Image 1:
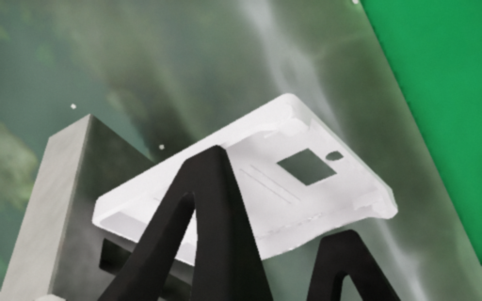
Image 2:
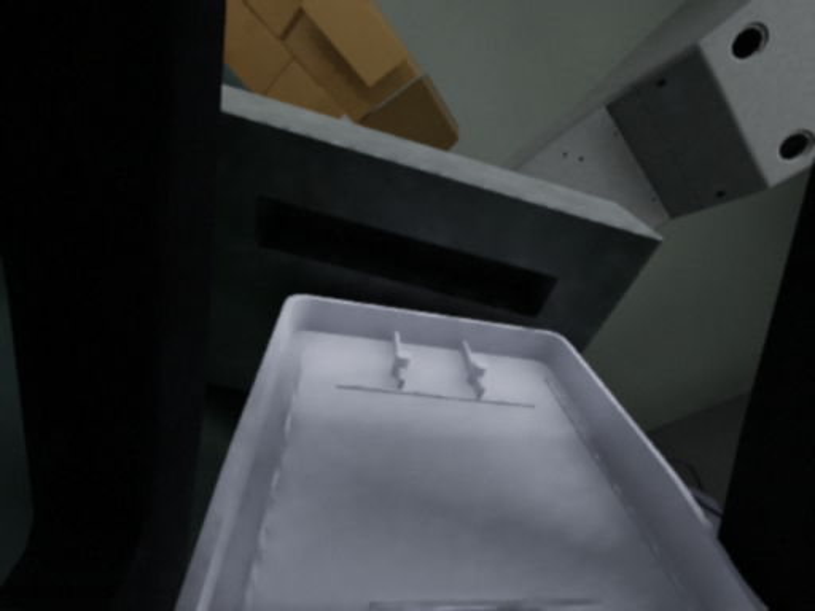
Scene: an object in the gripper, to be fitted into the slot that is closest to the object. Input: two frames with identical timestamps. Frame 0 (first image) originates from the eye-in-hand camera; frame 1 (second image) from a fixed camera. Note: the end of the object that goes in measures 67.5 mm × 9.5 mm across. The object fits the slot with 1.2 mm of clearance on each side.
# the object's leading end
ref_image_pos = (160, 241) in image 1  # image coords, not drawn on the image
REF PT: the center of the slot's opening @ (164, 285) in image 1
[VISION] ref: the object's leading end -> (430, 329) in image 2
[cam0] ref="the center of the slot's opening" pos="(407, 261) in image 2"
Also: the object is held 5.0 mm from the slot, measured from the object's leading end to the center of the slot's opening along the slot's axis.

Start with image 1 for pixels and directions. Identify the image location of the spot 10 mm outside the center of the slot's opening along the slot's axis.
(184, 277)
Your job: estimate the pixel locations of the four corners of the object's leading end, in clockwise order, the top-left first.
(94, 200), (215, 255), (214, 275), (89, 223)
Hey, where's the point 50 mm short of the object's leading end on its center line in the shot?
(258, 200)
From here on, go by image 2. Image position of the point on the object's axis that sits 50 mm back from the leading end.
(492, 551)
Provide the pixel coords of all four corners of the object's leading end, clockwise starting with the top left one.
(292, 291), (559, 331), (544, 360), (289, 327)
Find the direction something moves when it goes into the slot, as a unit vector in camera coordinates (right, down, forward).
[0.06, -0.55, 0.84]
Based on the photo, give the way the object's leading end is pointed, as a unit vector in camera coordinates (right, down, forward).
[-0.10, -0.50, 0.86]
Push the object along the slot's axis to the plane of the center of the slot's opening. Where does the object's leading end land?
(430, 317)
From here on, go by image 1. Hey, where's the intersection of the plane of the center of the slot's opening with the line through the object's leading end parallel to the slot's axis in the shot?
(151, 245)
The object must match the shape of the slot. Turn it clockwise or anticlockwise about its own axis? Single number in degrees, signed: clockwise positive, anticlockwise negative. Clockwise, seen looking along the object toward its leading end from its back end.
2
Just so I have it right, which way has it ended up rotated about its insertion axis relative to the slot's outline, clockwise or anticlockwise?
Anticlockwise
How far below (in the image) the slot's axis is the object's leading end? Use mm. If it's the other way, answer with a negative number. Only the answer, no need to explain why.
-17
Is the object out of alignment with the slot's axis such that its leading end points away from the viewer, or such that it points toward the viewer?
away
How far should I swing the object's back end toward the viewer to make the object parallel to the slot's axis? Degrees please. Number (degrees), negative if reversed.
-9
